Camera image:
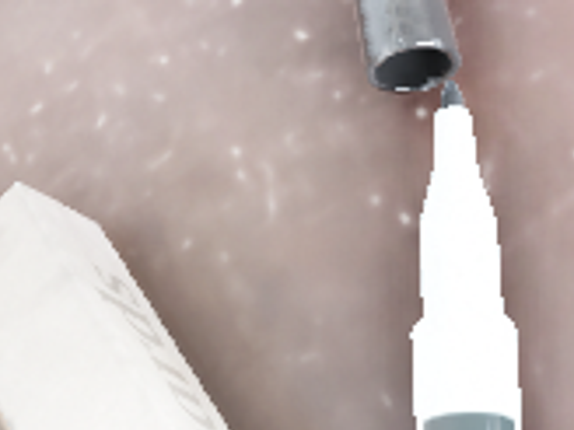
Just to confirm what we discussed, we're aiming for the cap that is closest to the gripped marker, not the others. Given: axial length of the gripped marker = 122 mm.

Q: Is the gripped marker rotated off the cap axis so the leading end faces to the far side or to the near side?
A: Far side
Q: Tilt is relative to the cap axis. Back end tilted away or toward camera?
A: toward
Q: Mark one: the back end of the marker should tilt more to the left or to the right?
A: right
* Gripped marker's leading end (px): (450, 80)
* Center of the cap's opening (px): (413, 70)
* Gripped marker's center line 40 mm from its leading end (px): (466, 385)
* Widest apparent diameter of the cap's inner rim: 78 px
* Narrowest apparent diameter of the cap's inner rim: 38 px
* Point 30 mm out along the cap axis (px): (460, 291)
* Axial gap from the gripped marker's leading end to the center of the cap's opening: 0.0023 m
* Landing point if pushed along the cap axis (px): (447, 64)
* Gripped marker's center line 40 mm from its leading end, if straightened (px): (516, 388)
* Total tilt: 9 degrees
